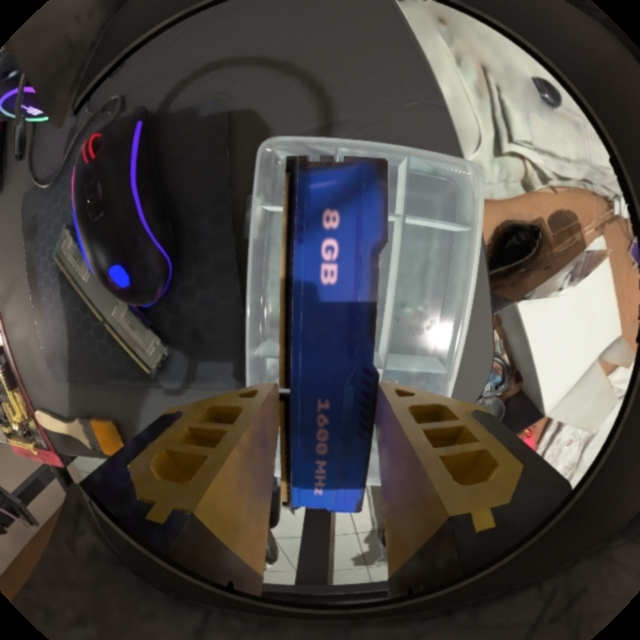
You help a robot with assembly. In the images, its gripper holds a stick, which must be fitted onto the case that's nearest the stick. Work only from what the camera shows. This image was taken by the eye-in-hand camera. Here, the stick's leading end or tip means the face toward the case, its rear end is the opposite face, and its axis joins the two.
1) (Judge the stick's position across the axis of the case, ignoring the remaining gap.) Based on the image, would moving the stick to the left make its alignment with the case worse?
Yes

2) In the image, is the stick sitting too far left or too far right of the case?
Left

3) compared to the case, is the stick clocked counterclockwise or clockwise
counterclockwise

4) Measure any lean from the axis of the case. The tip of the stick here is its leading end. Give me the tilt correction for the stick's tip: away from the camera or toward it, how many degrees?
Toward the camera, 6.2°

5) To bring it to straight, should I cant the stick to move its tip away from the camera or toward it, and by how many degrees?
Tip toward the camera, 6.2°

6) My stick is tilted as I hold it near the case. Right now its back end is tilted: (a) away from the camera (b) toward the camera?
b
